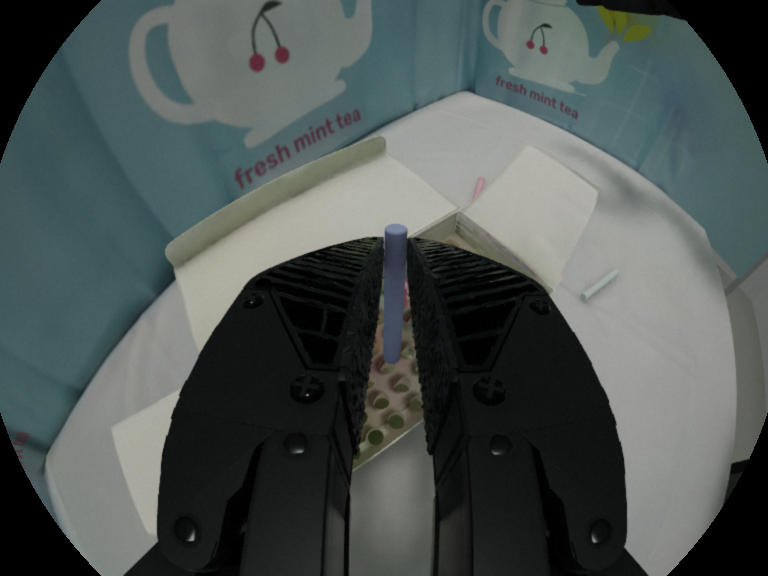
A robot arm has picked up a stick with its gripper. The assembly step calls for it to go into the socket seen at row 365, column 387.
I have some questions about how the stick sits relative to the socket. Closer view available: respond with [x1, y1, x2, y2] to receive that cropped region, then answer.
[340, 270, 440, 370]
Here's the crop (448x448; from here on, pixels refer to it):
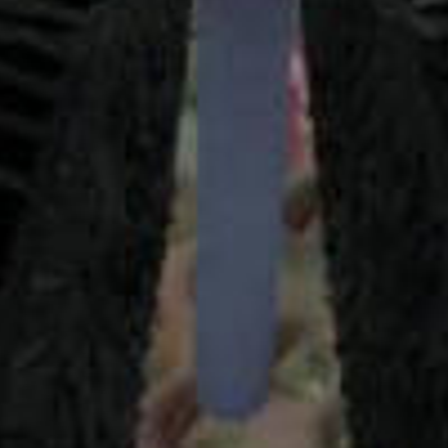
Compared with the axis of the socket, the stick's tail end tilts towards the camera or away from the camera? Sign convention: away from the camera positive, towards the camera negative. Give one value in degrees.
+19
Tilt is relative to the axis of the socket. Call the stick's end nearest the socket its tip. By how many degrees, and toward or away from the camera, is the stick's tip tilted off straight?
19 degrees, toward the camera.
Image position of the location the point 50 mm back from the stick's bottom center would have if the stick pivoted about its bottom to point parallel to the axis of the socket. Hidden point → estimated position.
(234, 188)
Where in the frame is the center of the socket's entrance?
(211, 427)
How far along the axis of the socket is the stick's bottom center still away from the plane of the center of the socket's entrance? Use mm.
2.2 mm
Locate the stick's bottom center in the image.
(232, 390)
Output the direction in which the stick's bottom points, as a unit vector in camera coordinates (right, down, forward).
[0.00, 0.78, 0.62]
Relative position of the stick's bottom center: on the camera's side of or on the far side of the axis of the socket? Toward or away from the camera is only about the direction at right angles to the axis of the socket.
far side
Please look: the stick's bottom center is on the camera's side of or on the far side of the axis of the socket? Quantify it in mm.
far side, 3.7 mm
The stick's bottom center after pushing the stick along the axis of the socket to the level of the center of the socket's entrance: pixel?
(232, 395)
